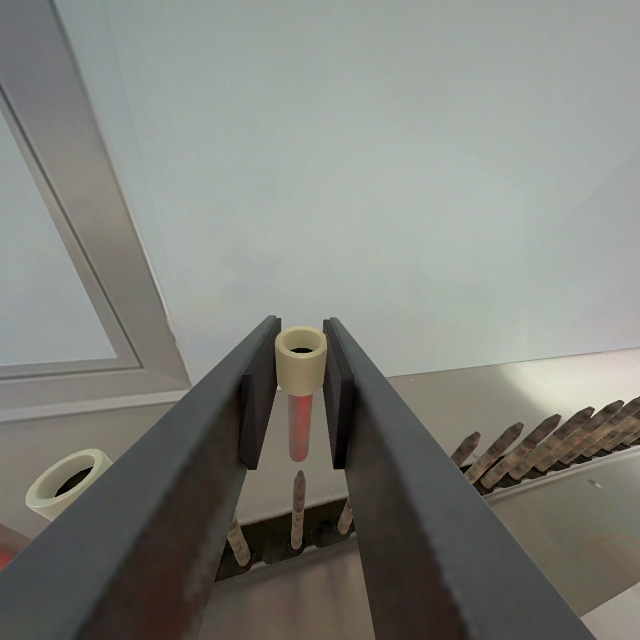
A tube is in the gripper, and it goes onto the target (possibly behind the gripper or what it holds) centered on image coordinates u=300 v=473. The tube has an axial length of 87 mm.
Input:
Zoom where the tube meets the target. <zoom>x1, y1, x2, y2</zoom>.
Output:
<zoom>250, 400, 350, 500</zoom>
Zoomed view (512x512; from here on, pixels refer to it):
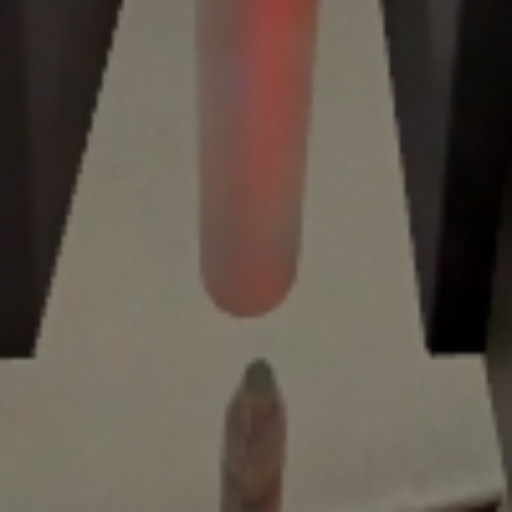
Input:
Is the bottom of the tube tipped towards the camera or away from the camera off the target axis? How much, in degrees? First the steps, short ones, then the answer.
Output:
Bottom at [249, 261]
30 mm back along its center line: [254, 117]
If it were straight, that would be at [256, 110]
The difference has a component of 7.1 px towards the camera
At about 8.92 px/mm, that's 7.1 / 8.92 = 0.8 mm
Its top leans asin(0.8 / 30) = 2° that way, so its bottom points away from the camera
Final answer: 2° away
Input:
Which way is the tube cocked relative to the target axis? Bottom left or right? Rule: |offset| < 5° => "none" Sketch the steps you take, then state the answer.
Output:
Bottom at [249, 261]
30 mm back along its center line: [254, 117]
If it were straight, that would be at [256, 110]
The difference has a component of 2.0 px left
At about 9.33 px/mm, that's 2.0 / 9.33 = 0.2 mm
Its top leans asin(0.2 / 30) = 0° that way
Final answer: none
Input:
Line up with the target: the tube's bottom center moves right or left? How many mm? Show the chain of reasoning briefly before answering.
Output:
Bottom at [249, 261], target at [258, 377]
Gap along the axis ≈ 22.3 mm
Pushed straight on, it lands at [245, 351]
Its miss has a component of 14.5 px left
Scale that way ≈ 7.57 px/mm
Offset = 14.5 / 7.57 = 1.9 mm
Final answer: 1.9 mm right
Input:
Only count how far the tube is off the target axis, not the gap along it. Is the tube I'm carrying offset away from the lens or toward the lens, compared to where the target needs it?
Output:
It's offset away from the lens.
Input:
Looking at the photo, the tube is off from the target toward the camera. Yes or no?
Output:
No
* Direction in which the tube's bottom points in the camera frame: [-0.07, 0.86, 0.50]
